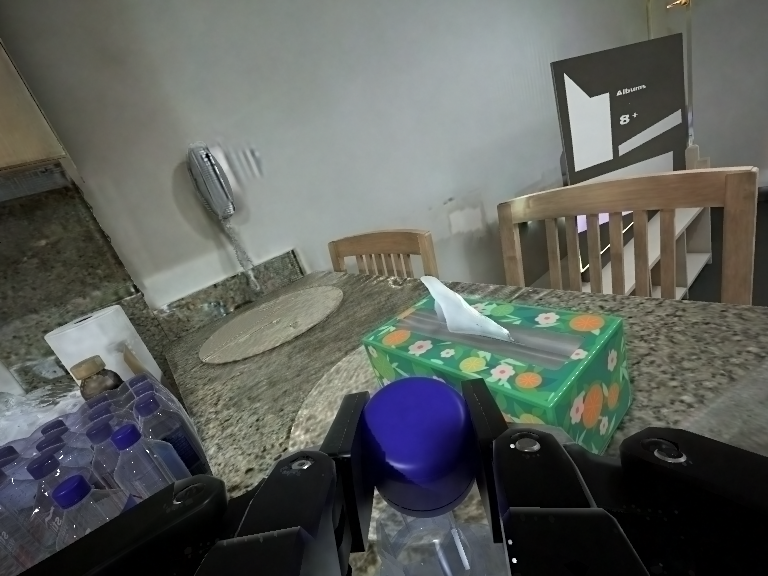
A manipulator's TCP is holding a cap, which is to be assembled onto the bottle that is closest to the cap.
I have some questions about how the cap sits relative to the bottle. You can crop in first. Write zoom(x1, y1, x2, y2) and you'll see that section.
zoom(270, 266, 580, 576)
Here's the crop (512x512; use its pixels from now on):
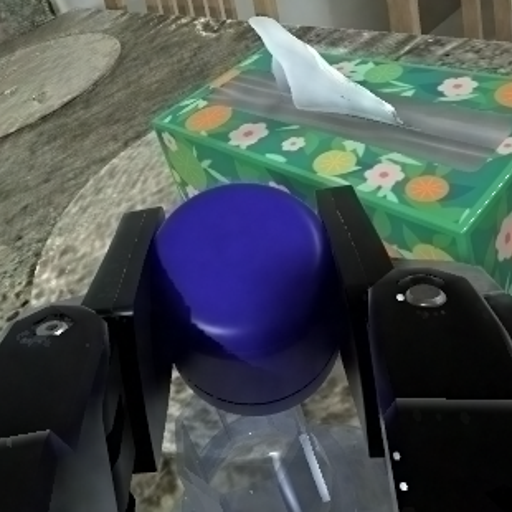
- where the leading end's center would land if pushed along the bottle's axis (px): (277, 388)
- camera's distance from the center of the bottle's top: 11.9 cm
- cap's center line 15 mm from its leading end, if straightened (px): (226, 252)

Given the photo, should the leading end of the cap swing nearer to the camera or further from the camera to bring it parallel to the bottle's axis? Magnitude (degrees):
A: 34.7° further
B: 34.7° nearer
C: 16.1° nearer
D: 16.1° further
C

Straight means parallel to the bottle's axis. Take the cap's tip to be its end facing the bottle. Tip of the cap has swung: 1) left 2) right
1
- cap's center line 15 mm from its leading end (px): (241, 269)
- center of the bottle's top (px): (237, 427)

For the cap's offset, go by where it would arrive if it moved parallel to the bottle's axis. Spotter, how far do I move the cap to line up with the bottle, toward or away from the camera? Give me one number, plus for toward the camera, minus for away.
+3.3 mm

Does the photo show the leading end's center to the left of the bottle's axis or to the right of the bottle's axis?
right

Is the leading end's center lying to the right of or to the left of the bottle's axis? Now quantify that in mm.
right, 9.0 mm
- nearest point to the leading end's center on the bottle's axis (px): (209, 360)
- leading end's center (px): (252, 321)
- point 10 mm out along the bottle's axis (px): (220, 386)
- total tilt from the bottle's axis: 16.5°
